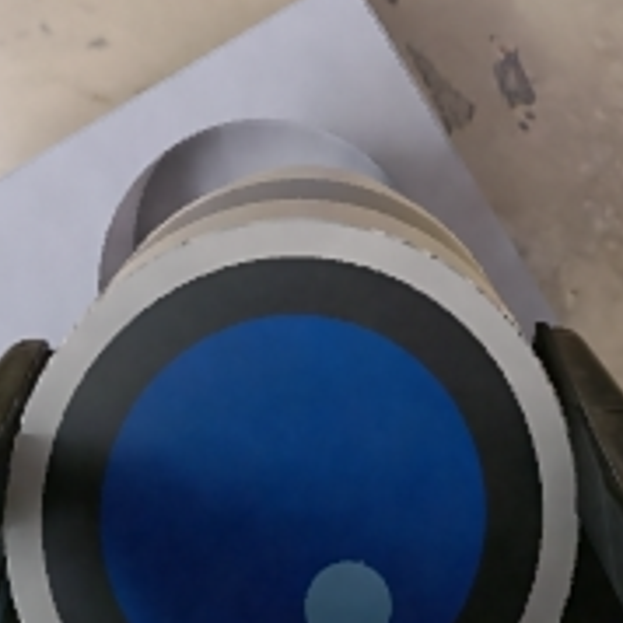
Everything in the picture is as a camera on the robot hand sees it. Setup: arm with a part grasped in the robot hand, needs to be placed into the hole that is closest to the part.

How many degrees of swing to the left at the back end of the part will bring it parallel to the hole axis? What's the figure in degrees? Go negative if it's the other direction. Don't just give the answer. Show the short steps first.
Leading end at (305, 331)
30 mm back along its center line: (299, 428)
If it were straight, that would be at (297, 438)
The difference has a component of 0.5 px to the right
At about 8.86 px/mm, that's 0.5 / 8.86 = 0.1 mm
Its back end leans asin(0.1 / 30) = 0° that way
Answer: 0

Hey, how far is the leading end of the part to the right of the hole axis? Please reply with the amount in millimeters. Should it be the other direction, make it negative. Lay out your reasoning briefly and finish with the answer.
Leading end at (305, 331), hole at (262, 282)
Gap along the axis ≈ 28.6 mm
Pushed straight in, it lands at (309, 268)
Its miss has a component of 44.8 px to the right
Scale that way ≈ 5.48 px/mm
Offset = 44.8 / 5.48 = 8.2 mm
Answer: 8.2

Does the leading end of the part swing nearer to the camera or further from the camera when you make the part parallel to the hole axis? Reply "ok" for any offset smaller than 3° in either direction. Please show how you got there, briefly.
Leading end at (305, 331)
30 mm back along its center line: (299, 428)
If it were straight, that would be at (297, 438)
The difference has a component of 9.4 px nearer to the camera
At about 9.02 px/mm, that's 9.4 / 9.02 = 1.0 mm
Its back end leans asin(1.0 / 30) = 2° that way, so its leading end points further from the camera
Answer: ok

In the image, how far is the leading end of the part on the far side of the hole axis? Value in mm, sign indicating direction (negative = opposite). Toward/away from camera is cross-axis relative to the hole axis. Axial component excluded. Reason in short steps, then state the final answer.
Leading end at (305, 331), hole at (262, 282)
Gap along the axis ≈ 28.6 mm
Pushed straight in, it lands at (309, 268)
Its miss has a component of 21.0 px nearer to the camera
Scale that way ≈ 5.54 px/mm
Offset = 21.0 / 5.54 = 3.8 mm
Answer: -3.8
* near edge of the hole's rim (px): (288, 120)
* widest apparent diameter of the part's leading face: 338 px
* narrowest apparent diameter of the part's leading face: 327 px
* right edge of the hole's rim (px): (423, 307)
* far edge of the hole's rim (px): (236, 447)
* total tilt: 2°
